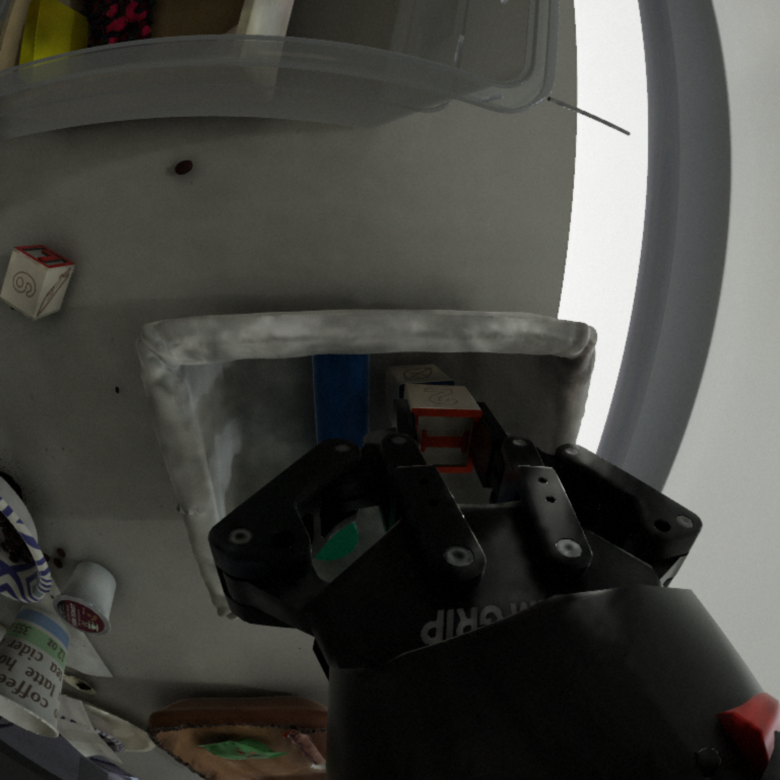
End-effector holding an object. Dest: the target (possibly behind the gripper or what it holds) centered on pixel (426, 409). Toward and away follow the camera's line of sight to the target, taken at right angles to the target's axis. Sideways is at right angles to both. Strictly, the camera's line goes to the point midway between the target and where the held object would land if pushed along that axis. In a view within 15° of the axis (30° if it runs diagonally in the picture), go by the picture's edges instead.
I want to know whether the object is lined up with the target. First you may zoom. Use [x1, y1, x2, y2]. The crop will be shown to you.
[350, 360, 500, 510]
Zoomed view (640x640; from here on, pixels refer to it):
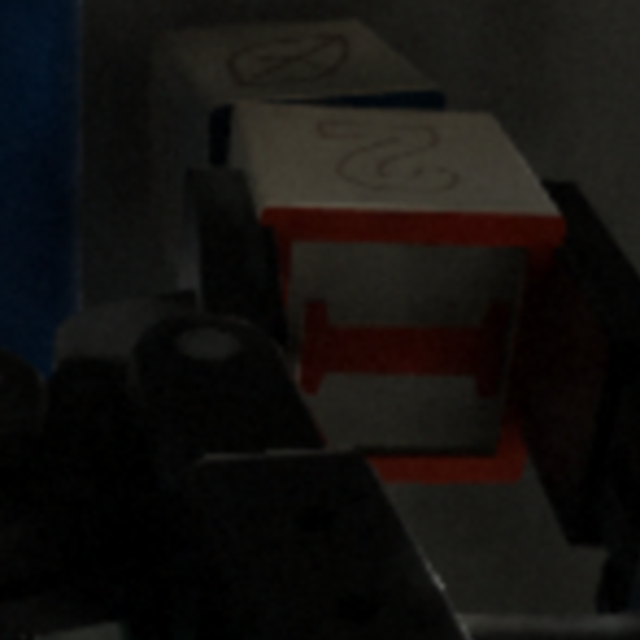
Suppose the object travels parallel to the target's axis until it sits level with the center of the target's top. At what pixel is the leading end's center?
(312, 183)
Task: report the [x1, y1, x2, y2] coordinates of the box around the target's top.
[206, 87, 449, 333]
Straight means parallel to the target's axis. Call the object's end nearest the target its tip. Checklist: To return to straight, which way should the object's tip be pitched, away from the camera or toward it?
The tip should be pitched 8° toward the camera.
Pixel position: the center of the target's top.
(327, 211)
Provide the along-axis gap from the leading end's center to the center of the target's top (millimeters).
14.1 mm
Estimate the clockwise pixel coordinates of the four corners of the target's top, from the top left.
(209, 106), (449, 87), (432, 305), (206, 333)
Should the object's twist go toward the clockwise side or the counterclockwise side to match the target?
counterclockwise
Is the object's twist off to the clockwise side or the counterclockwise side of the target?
clockwise
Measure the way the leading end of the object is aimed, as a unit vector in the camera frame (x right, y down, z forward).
[-0.04, -0.35, 0.94]
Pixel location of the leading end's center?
(352, 231)
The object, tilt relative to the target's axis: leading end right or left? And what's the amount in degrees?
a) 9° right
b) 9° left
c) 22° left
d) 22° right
a
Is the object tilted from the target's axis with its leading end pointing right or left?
right
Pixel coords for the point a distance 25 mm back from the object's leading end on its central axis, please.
(389, 334)
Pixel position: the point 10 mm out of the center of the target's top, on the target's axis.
(355, 245)
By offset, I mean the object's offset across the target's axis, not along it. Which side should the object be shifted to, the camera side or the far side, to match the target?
The far side, 4.3 mm.
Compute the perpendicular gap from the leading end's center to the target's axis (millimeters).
4.4 mm
